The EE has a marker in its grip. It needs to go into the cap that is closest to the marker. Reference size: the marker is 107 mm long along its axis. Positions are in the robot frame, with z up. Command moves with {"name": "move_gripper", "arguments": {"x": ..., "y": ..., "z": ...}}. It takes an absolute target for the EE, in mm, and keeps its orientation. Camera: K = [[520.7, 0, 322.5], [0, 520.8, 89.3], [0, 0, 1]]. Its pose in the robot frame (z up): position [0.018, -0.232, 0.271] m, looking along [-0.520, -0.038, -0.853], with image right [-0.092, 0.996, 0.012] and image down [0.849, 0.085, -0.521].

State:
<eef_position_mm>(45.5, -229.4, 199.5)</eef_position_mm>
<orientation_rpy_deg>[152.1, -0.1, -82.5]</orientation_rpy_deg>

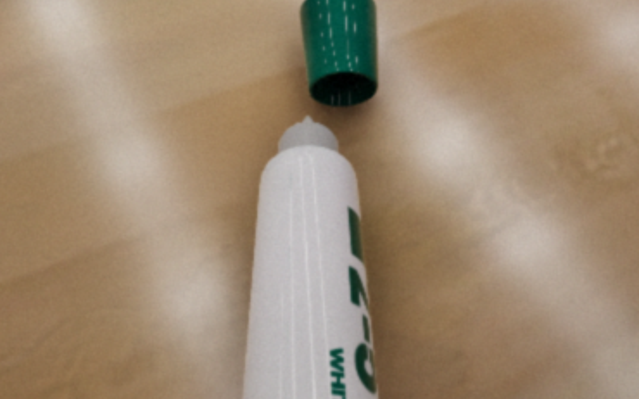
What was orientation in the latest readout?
[152.1, -0.1, -82.5]

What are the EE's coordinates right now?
(45.5, -229.4, 199.5)
